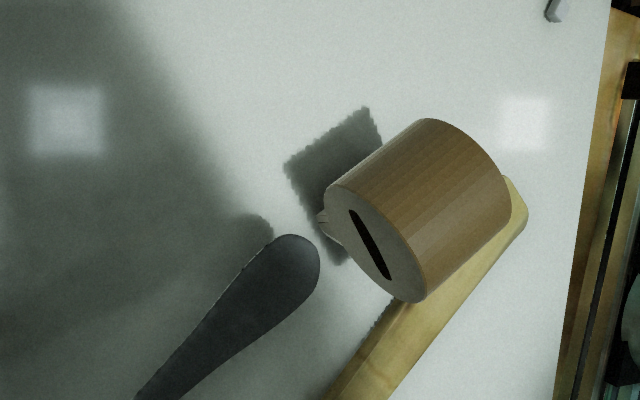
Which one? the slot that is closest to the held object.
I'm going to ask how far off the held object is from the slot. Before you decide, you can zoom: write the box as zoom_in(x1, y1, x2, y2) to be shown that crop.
zoom_in(50, 10, 440, 400)
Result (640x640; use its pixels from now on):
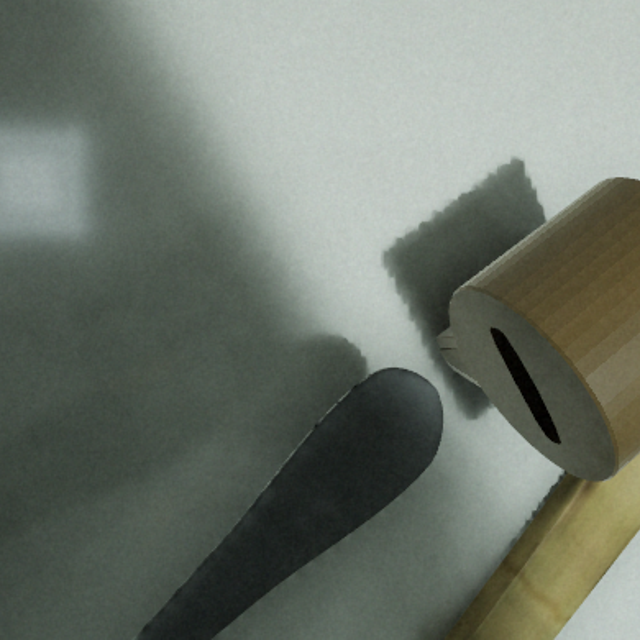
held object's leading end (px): (434, 389)
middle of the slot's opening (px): (527, 387)
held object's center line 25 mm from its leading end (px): (335, 481)
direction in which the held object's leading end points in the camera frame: [0.67, -0.60, 0.44]
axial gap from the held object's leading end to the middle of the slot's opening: 14 mm
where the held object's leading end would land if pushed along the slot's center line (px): (488, 346)
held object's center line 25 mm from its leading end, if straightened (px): (326, 475)
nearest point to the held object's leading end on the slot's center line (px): (472, 432)
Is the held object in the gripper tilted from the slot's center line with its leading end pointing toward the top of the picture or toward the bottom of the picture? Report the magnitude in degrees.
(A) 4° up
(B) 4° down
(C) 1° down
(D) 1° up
A
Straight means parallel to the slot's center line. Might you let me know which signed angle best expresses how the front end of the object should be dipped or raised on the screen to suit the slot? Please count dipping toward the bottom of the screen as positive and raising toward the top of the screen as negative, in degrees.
+4°
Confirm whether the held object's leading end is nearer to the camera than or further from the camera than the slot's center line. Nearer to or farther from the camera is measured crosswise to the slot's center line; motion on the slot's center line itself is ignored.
further
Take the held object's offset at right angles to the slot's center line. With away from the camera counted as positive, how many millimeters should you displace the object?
-2 mm
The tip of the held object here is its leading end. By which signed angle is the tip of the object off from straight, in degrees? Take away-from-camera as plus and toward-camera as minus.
+6°
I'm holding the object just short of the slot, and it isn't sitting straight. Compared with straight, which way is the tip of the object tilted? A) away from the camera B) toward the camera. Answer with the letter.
A
